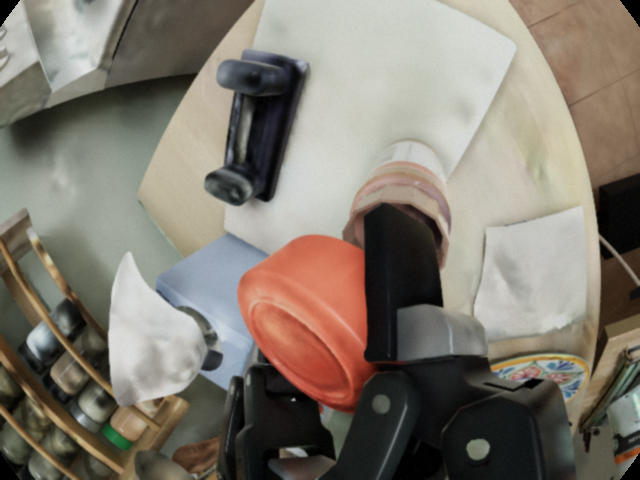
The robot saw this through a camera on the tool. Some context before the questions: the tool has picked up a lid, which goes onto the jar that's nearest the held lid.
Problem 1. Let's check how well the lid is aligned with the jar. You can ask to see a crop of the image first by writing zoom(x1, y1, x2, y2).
zoom(220, 110, 500, 390)
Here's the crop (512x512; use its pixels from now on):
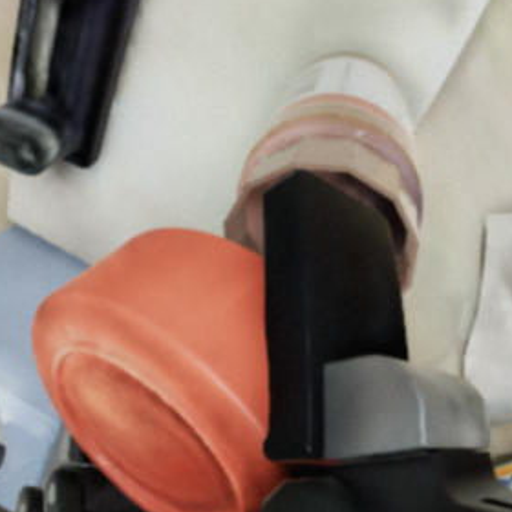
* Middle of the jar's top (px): (318, 254)
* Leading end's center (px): (218, 372)
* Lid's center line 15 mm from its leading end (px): (163, 426)
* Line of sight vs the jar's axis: 35 deg
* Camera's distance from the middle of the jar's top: 11.8 cm
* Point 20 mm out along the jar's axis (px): (305, 308)
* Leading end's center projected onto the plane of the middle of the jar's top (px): (272, 237)
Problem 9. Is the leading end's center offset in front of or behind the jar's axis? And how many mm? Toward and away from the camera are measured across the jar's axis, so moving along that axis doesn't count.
0.9 mm in front
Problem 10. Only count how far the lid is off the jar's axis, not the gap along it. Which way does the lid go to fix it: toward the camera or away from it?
Away from the camera, 0.9 mm.
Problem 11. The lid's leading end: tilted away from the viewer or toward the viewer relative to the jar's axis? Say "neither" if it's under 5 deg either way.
neither
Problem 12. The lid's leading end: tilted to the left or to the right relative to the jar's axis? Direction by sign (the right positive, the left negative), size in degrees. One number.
18
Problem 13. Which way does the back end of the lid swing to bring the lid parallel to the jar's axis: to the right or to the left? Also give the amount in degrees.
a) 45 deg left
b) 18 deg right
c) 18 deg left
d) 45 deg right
b
